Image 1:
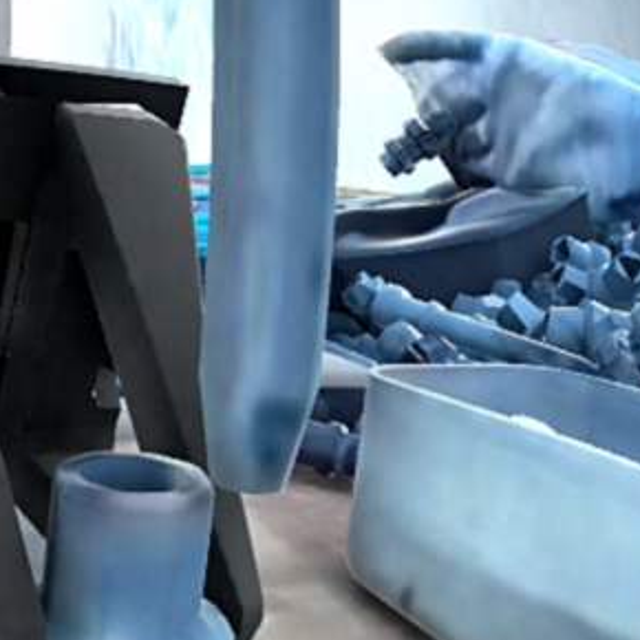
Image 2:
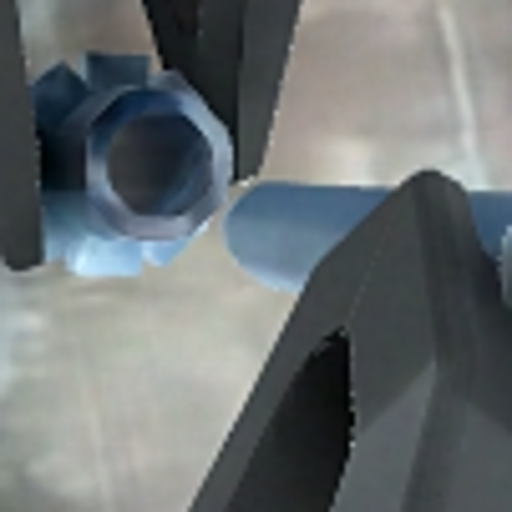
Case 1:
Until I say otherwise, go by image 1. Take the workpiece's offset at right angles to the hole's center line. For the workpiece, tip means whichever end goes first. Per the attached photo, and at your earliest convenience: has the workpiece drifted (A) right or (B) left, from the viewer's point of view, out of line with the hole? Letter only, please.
A
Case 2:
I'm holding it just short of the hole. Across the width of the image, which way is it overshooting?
To the right.
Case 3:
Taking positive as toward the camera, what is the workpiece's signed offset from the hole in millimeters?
+3.2 mm
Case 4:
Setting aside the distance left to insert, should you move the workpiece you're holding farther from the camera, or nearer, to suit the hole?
Farther
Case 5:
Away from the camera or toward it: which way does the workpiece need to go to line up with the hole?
away
